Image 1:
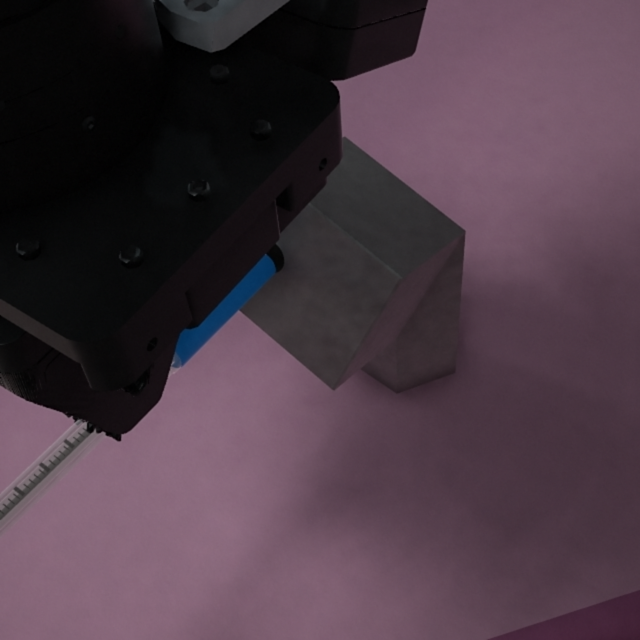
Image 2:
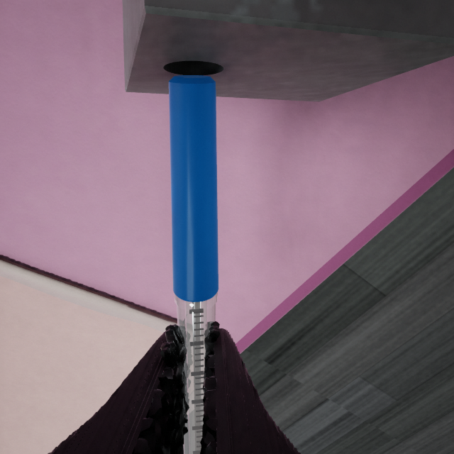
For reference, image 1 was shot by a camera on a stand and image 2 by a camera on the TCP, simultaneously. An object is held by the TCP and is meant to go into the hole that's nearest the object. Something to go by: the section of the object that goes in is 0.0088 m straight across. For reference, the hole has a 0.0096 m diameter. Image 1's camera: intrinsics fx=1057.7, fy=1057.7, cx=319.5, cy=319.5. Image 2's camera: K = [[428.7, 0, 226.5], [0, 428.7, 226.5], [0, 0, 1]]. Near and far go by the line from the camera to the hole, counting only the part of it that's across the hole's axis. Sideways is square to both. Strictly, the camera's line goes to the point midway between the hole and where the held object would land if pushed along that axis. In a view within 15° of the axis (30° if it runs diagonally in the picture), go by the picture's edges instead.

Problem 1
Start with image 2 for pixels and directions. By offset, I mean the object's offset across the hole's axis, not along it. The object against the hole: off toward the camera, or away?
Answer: away

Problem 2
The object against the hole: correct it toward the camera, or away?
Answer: toward the camera

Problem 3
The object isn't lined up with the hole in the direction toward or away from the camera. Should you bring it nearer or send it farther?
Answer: Nearer

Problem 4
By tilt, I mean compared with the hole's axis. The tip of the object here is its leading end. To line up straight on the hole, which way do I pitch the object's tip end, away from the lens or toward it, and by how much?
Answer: Away from the lens, 17°

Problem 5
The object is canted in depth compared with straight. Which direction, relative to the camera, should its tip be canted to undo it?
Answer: Away from the camera

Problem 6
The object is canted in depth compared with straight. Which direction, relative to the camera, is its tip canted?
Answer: Toward the camera
